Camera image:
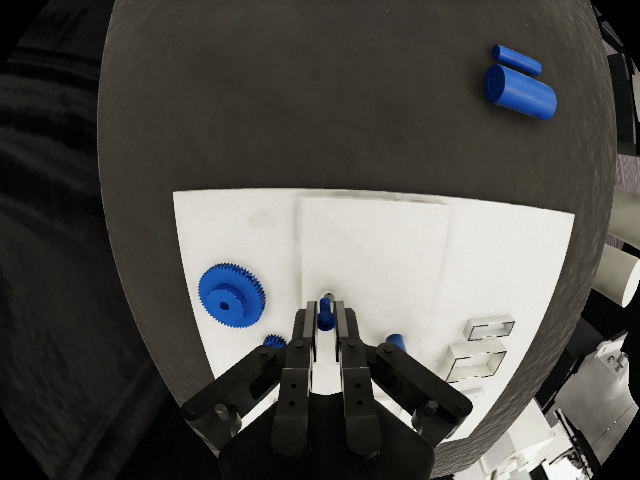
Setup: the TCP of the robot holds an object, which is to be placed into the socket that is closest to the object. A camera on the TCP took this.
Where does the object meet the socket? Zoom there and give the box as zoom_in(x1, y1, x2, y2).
zoom_in(270, 260, 370, 360)
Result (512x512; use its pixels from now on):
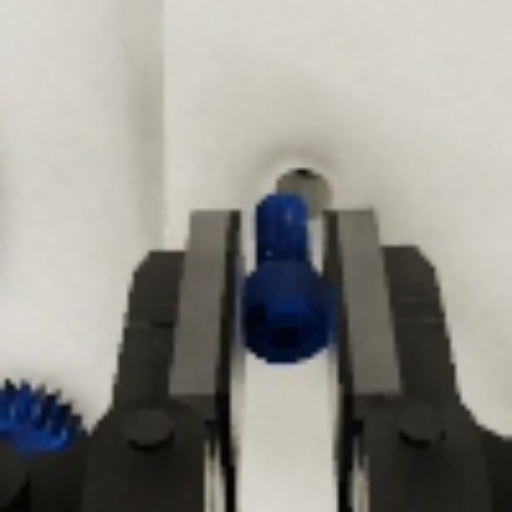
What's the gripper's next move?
Tilt the object's rear end 5° to the left and 3° toward the viewer, pivoting on its leading end. Move the object 2.9 mm to the right. Then guide it straight in.
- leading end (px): (280, 212)
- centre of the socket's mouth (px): (301, 196)
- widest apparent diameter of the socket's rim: 61 px
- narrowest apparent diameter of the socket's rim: 51 px
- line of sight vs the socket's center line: 32°
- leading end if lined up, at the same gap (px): (300, 212)
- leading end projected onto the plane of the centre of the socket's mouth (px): (282, 197)
